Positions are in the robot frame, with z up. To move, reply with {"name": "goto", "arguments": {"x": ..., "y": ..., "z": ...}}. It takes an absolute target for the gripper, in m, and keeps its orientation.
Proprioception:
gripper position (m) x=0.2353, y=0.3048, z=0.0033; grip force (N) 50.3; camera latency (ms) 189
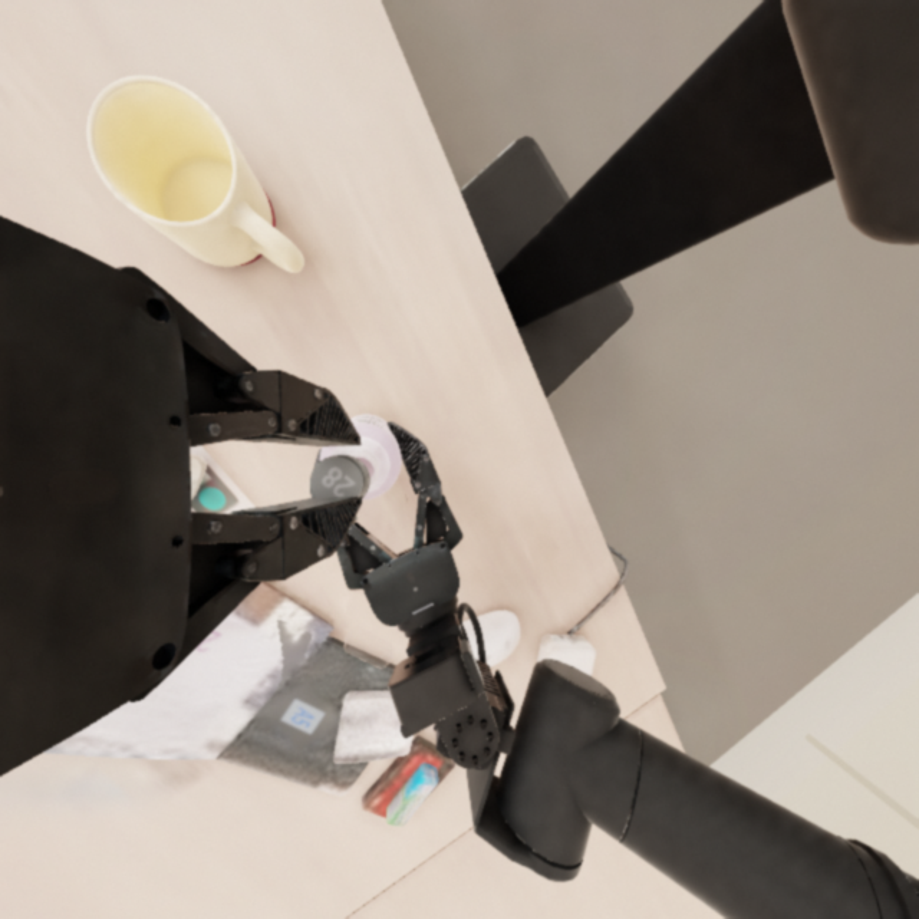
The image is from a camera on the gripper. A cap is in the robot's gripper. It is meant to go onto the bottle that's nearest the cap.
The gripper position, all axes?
x=0.2353, y=0.3048, z=0.0033
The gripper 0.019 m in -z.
{"name": "goto", "arguments": {"x": 0.2353, "y": 0.3048, "z": -0.0157}}
